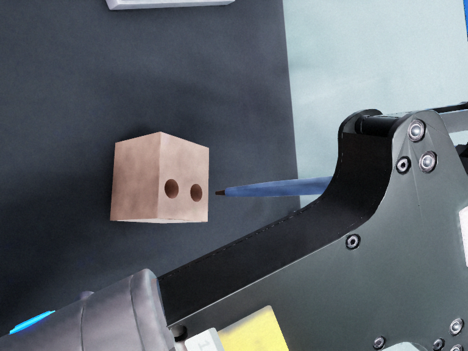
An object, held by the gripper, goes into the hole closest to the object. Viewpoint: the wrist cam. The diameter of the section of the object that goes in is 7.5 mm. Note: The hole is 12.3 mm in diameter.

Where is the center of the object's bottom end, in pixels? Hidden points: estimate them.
[216, 193]
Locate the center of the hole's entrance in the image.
[196, 192]
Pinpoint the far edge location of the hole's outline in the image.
[202, 192]
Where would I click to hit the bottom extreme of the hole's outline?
[197, 201]
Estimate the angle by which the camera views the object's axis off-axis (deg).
52
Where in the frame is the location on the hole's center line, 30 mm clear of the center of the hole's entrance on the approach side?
[232, 189]
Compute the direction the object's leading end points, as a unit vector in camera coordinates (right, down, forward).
[-0.81, 0.09, 0.58]
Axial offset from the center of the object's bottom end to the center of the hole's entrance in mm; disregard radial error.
18.9 mm
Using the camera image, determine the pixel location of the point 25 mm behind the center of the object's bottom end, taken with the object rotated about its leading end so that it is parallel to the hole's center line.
[249, 190]
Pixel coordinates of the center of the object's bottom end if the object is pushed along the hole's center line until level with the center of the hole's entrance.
[194, 195]
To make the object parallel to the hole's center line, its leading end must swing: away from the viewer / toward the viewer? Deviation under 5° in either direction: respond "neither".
neither
